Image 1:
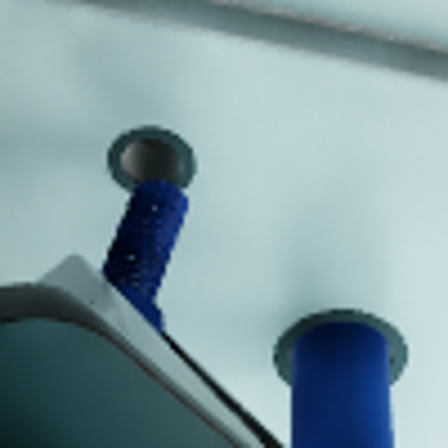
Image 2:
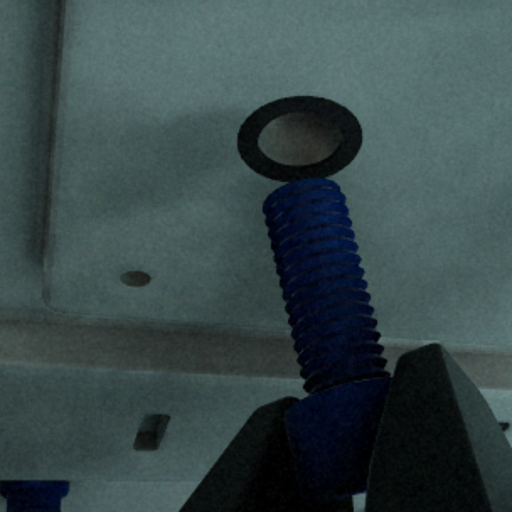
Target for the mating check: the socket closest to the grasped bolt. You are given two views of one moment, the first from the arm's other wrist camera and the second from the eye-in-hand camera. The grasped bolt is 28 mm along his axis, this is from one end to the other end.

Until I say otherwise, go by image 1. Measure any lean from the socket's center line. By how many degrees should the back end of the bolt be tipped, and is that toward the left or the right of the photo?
9°, toward the right.
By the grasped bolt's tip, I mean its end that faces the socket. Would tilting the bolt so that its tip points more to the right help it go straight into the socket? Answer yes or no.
no
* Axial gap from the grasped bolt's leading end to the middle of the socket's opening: 0.92 cm
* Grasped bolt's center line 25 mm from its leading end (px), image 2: [363, 447]
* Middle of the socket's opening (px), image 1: [151, 163]
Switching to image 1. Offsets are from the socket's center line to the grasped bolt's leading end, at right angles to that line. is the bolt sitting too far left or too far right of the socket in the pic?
too far right
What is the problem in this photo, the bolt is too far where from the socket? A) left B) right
B
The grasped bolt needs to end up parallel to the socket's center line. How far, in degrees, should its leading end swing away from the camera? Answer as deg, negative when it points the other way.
10
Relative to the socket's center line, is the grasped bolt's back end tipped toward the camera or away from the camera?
Away
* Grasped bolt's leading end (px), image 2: [302, 199]
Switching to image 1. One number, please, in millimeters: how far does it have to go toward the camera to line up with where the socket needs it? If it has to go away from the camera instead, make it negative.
-1.1 mm
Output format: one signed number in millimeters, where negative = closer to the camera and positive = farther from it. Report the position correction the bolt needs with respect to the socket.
1.1
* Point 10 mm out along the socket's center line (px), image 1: [144, 206]
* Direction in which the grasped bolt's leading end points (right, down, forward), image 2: [-0.24, -0.94, 0.25]
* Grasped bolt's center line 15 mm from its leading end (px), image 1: [129, 280]
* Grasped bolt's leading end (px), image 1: [160, 199]
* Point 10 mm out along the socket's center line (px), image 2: [309, 220]
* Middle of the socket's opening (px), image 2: [300, 142]
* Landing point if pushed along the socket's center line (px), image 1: [166, 160]
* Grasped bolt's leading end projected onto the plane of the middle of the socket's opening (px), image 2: [295, 127]
